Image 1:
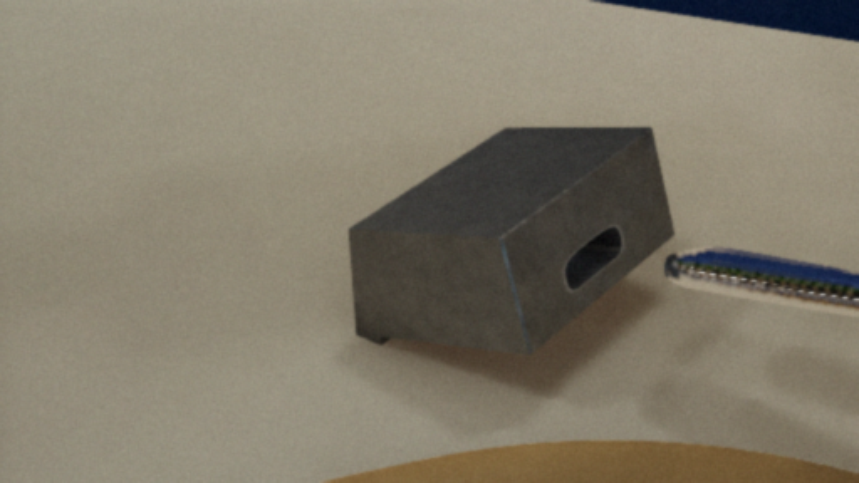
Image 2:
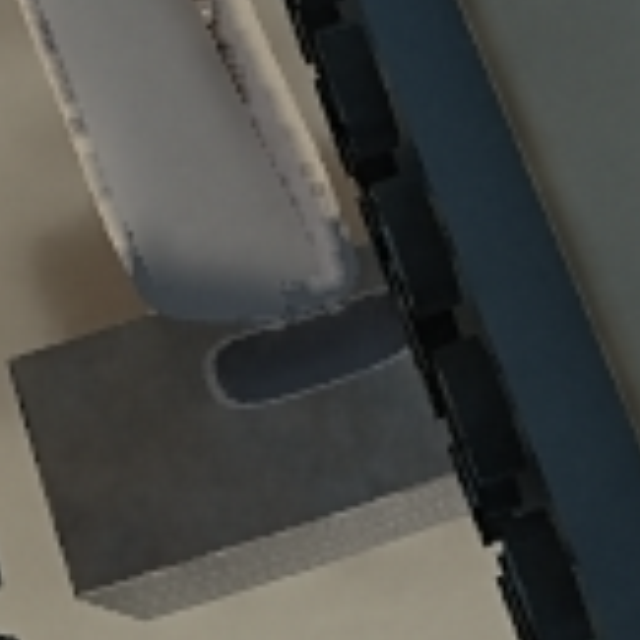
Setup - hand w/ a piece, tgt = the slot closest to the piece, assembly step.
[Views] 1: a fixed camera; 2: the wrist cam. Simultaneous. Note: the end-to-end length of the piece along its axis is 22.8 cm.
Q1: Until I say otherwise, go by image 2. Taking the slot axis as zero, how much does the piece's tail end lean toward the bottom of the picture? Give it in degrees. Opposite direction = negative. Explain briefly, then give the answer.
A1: Leading end at [260, 305]
30 mm back along its center line: [200, 164]
If it were straight, that would be at [221, 207]
The difference has a component of 44.3 px toward the top of the picture
At about 12.76 px/mm, that's 44.3 / 12.76 = 3.5 mm
Its tail end leans asin(3.5 / 30) = 7° that way, so its leading end points toward the bottom of the picture
=> -7
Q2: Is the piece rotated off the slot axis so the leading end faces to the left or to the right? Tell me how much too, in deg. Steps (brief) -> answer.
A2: Leading end at [260, 305]
30 mm back along its center line: [200, 164]
If it were straight, that would be at [221, 207]
The difference has a component of 23.3 px to the left
At about 13.34 px/mm, that's 23.3 / 13.34 = 1.7 mm
Its tail end leans asin(1.7 / 30) = 3° that way, so its leading end points to the right
=> 3° right
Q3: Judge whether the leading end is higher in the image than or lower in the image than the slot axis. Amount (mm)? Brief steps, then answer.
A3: Leading end at [260, 305], slot at [315, 349]
Gap along the axis ≈ 17.1 mm
Pushed straight in, it lands at [276, 346]
Its miss has a component of 3.3 px toward the top of the picture
Scale that way ≈ 9.58 px/mm
Offset = 3.3 / 9.58 = 0.3 mm
=> 0.3 mm higher
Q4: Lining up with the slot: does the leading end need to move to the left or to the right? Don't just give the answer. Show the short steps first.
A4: Leading end at [260, 305], slot at [315, 349]
Gap along the axis ≈ 17.1 mm
Pushed straight in, it lands at [276, 346]
Its miss has a component of 38.9 px to the left
Scale that way ≈ 9.89 px/mm
Offset = 38.9 / 9.89 = 3.9 mm
=> right
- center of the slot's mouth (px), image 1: [593, 256]
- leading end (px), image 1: [673, 260]
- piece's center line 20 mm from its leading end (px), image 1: [763, 277]
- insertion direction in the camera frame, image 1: [-0.75, -0.05, 0.67]
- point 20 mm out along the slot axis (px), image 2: [300, 301]
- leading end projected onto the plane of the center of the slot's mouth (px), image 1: [604, 256]
